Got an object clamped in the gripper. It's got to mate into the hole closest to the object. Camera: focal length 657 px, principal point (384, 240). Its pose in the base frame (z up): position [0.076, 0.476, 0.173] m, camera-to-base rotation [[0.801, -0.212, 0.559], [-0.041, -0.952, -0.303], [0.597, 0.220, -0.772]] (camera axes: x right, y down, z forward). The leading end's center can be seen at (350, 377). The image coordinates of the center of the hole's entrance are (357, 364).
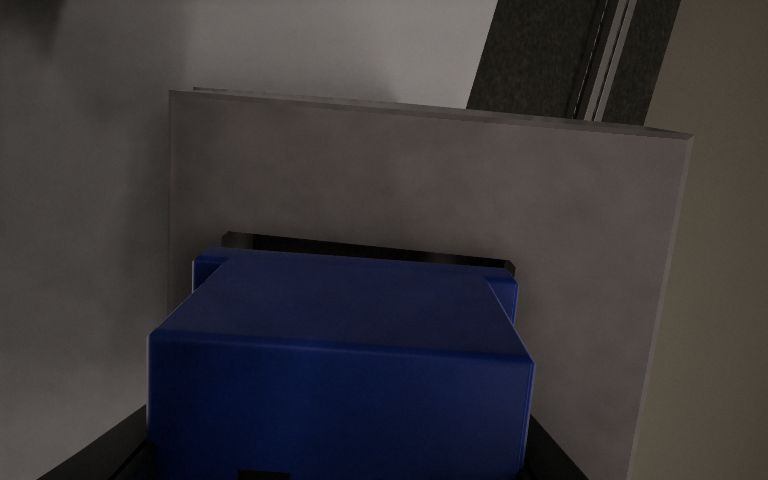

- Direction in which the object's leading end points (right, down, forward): [0.00, -0.20, 0.98]
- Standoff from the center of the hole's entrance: 8.5 mm
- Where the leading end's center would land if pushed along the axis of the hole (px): (357, 359)

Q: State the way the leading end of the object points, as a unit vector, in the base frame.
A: [0.59, -0.11, -0.80]

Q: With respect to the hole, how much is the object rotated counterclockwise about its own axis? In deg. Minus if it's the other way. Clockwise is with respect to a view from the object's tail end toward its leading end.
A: 0

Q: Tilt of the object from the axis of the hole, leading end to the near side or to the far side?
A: Far side

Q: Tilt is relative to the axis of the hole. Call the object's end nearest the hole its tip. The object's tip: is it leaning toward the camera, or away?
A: away

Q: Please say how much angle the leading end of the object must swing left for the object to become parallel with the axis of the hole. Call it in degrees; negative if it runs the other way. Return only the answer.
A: -5

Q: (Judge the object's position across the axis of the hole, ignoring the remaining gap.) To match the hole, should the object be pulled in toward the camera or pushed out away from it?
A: Pushed out

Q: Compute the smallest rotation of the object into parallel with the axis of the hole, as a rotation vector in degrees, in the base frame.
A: [0, -6, 1]
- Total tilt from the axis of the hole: 6°
